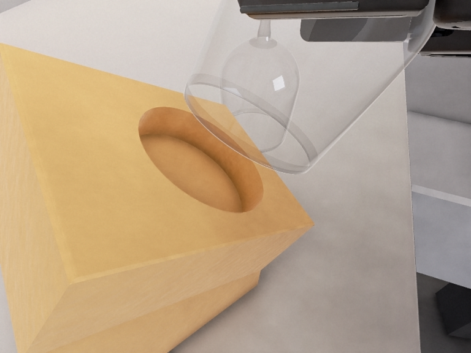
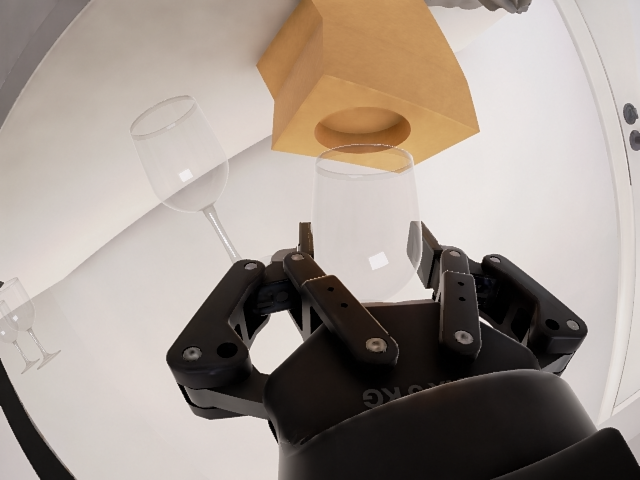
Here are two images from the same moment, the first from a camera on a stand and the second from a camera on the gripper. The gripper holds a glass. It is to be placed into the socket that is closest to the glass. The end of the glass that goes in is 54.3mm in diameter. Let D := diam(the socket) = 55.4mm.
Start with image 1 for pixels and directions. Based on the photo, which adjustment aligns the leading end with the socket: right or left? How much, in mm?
Left, 5.9 mm
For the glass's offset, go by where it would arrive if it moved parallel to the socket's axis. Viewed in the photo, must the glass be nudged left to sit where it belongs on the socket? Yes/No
Yes
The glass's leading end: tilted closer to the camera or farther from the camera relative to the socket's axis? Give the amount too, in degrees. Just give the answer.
Closer, 1°
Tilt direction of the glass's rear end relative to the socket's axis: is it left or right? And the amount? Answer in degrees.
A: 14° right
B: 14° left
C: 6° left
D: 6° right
C
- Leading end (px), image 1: (249, 125)
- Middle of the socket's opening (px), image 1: (206, 155)
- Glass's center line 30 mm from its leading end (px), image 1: (300, 48)
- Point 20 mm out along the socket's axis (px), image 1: (236, 116)
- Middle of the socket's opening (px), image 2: (362, 133)
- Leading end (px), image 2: (363, 161)
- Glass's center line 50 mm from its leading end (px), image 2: (366, 255)
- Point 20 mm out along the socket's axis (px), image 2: (364, 165)
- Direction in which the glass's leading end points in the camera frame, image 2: [-0.01, -1.00, 0.06]
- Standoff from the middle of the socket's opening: 20.2 mm
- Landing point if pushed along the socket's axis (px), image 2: (361, 128)
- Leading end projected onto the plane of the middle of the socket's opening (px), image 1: (218, 164)
